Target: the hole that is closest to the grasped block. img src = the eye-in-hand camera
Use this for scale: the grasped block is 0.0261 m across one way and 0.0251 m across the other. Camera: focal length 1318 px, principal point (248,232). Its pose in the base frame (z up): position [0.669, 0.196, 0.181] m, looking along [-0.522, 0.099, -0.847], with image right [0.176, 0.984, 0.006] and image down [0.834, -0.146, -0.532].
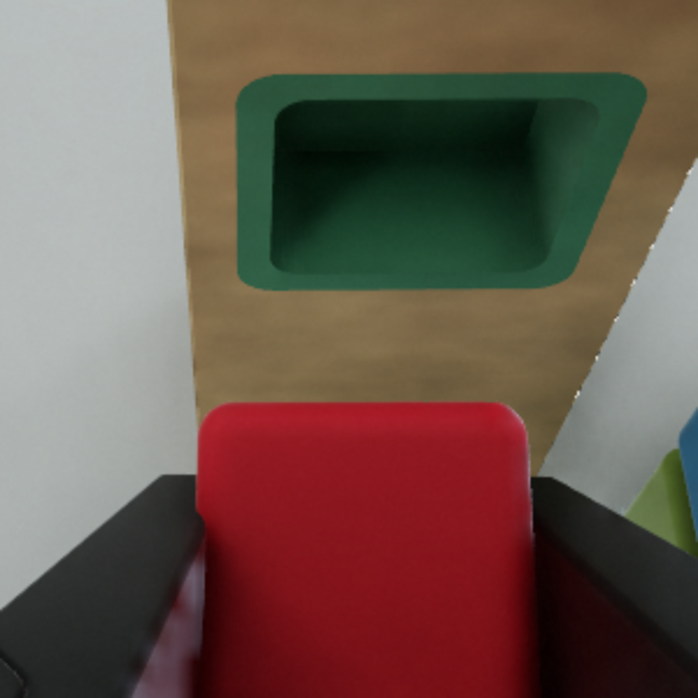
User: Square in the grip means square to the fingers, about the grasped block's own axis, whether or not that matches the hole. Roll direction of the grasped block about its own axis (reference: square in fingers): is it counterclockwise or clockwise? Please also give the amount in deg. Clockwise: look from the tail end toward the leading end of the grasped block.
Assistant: Counterclockwise, 2 degrees
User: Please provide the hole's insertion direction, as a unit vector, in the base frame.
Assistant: [-0.99, 0.17, 0.00]
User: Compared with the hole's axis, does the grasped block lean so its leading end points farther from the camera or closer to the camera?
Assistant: Closer
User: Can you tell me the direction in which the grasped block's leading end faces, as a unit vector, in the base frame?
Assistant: [-0.94, 0.17, 0.29]
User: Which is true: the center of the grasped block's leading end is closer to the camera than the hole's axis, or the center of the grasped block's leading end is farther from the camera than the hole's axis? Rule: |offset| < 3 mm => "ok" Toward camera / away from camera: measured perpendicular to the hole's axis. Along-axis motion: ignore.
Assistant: Closer
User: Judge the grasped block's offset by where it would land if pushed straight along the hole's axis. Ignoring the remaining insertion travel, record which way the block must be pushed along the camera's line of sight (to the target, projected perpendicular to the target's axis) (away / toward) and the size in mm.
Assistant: Away, 4.0 mm
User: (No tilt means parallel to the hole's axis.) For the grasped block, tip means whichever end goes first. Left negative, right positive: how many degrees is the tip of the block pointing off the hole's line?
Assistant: 3°
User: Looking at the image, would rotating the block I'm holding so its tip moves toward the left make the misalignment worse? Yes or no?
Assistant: No
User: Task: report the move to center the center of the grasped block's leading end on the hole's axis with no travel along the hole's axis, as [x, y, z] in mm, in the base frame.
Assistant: [1.3, 7.9, -3.0]
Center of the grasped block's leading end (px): (354,418)
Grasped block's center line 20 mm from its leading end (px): (358,668)
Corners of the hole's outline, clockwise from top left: (275,100), (607,98), (541,272), (269,274)
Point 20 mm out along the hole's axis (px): (440,384)
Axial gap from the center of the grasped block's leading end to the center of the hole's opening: 24.6 mm
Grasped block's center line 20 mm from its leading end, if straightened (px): (368,661)
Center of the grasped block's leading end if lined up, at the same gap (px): (444,432)
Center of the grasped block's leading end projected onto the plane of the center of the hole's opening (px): (340,177)
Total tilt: 17 degrees
